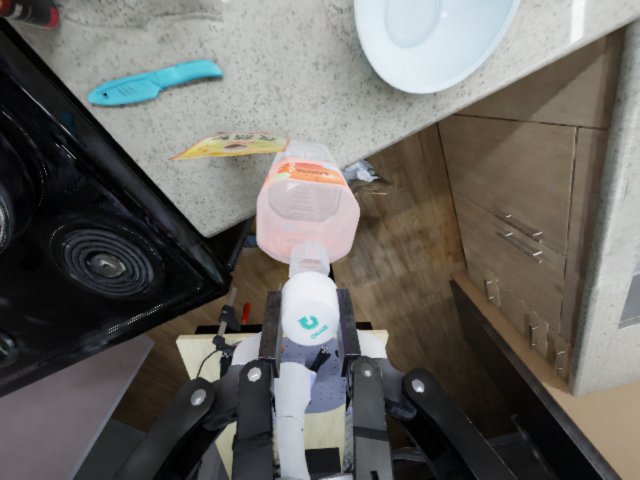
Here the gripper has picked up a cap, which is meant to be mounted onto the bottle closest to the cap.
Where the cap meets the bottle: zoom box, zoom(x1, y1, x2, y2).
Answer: zoom(230, 240, 360, 370)
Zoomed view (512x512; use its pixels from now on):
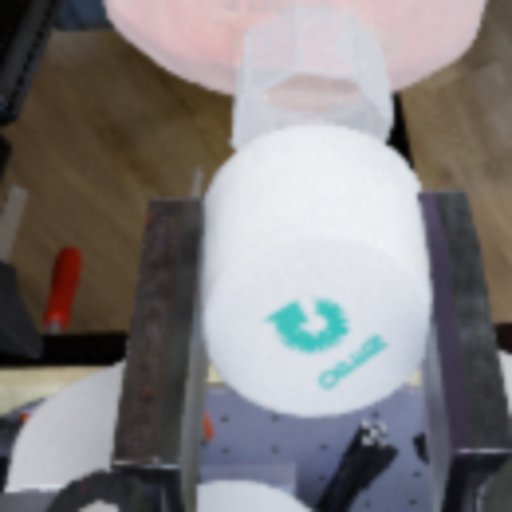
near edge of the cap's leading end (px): [310, 122]
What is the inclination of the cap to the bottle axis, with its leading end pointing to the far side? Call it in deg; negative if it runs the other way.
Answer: 9
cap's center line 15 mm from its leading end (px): [317, 287]
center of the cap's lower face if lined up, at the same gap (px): [316, 219]
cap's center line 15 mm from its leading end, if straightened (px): [317, 300]
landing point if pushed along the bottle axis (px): [311, 131]
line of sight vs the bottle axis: 39°
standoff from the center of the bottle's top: 2.04 cm
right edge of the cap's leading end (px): [424, 213]
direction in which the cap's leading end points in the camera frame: [-0.06, -0.38, 0.92]
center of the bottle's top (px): [312, 131]
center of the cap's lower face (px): [314, 219]
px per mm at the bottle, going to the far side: 4.7
